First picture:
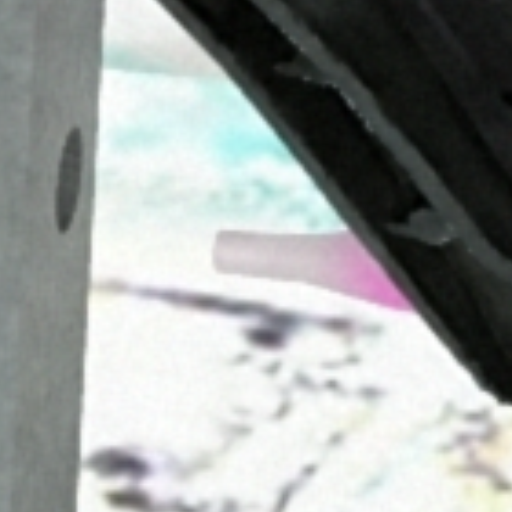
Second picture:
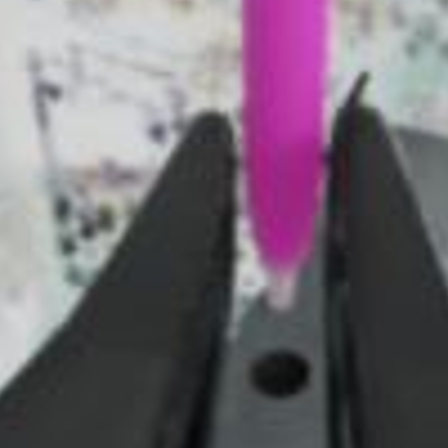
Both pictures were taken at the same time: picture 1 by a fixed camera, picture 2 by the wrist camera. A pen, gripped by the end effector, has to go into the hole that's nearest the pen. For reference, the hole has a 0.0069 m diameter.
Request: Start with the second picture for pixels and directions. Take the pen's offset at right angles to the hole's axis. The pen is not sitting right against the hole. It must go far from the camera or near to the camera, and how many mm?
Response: Near to the camera, by 4 mm.

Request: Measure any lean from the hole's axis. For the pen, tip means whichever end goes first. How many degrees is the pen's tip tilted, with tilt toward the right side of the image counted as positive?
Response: -2°

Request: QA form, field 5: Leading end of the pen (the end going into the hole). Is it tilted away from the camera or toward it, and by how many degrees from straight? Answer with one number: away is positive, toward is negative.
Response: 6°

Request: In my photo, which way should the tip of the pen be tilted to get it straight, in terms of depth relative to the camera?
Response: Toward the camera

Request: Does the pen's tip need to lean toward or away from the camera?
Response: It needs to lean toward the camera.

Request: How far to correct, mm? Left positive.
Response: 1 mm

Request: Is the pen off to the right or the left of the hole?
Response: It's off to the right.
